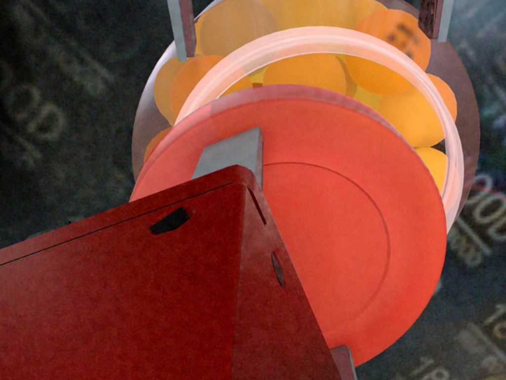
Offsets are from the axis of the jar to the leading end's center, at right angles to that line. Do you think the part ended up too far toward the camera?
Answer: No
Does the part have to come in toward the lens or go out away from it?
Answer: in
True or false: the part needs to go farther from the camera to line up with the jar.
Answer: False
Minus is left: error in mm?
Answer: -19.1 mm
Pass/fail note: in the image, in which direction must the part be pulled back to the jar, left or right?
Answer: Right
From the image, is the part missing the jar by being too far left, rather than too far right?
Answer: Yes
